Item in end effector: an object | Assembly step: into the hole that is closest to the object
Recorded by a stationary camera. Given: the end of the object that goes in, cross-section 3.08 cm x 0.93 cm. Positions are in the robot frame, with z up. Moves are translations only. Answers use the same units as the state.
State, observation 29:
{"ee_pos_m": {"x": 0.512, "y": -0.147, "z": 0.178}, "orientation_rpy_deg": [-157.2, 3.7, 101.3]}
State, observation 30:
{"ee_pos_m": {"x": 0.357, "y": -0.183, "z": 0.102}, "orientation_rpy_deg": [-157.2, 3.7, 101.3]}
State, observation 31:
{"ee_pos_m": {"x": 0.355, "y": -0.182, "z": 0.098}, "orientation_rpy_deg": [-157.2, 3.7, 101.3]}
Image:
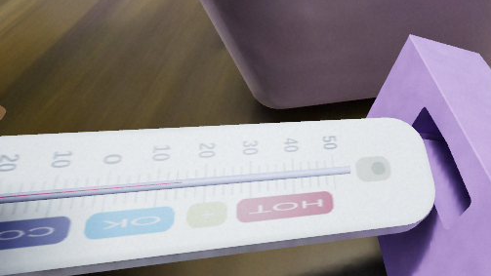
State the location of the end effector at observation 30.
{"x": 0.357, "y": -0.183, "z": 0.102}
